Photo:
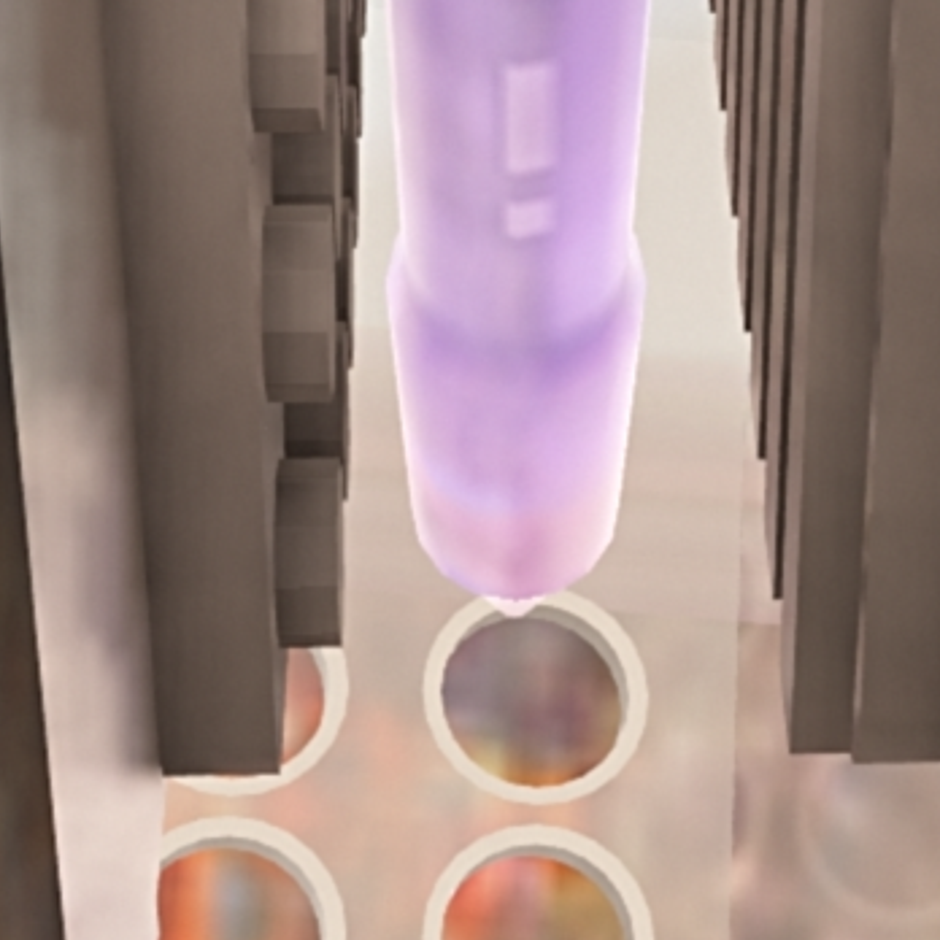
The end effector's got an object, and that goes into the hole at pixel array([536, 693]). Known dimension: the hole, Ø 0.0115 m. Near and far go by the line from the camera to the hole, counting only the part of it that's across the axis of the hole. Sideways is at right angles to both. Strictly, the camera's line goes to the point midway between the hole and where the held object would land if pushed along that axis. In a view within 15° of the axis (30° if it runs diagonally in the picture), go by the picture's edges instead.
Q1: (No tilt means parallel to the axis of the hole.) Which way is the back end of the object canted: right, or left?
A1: It's canted left.
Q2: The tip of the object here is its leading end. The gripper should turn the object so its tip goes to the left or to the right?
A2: So the tip goes to the left.
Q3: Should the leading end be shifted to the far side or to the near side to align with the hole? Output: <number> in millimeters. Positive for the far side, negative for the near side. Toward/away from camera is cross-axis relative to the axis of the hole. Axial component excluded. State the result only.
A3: 4.9
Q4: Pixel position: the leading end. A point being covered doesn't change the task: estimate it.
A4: (514, 604)
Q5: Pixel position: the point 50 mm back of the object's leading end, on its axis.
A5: (516, 225)
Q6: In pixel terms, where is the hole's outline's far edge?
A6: (576, 612)
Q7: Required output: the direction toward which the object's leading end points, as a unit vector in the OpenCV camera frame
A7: [-0.04, 0.43, 0.90]
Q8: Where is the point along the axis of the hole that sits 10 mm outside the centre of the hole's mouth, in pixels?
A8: (562, 642)
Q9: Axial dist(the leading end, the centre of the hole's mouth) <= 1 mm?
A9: No
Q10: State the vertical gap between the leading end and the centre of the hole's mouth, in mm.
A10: 25.2 mm
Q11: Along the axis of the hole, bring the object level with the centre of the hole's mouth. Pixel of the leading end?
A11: (451, 736)
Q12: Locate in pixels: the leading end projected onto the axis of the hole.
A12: (607, 557)
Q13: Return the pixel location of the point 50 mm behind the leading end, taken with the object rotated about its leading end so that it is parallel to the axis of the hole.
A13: (691, 234)
